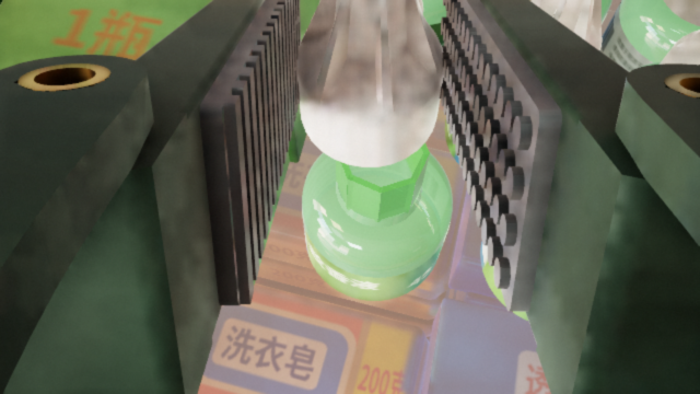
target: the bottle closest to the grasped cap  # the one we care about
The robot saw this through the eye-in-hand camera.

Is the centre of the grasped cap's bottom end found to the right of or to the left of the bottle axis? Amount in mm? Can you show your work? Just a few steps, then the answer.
Bottom at [368, 106], bottle at [382, 150]
Gap along the axis ≈ 22.2 mm
Pushed straight on, it lands at [365, 160]
Its miss has a component of 16.7 px to the left
Scale that way ≈ 4.38 px/mm
Offset = 16.7 / 4.38 = 3.8 mm
So: 3.8 mm left
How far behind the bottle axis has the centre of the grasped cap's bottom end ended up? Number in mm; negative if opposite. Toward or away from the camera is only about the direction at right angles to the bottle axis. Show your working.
Bottom at [368, 106], bottle at [382, 150]
Gap along the axis ≈ 22.2 mm
Pushed straight on, it lands at [365, 160]
Its miss has a component of 11.6 px toward the viewer
Scale that way ≈ 3.83 px/mm
Offset = 11.6 / 3.83 = 3.0 mm
So: -3.0
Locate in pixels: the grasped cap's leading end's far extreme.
[374, 50]
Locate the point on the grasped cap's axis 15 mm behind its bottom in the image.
[370, 61]
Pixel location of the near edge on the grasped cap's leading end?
[362, 167]
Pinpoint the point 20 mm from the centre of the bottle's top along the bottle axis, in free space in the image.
[388, 101]
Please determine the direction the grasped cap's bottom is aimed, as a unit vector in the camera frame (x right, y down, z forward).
[0.01, 0.41, 0.91]
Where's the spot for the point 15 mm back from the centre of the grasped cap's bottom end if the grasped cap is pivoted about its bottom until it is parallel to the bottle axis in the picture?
[371, 59]
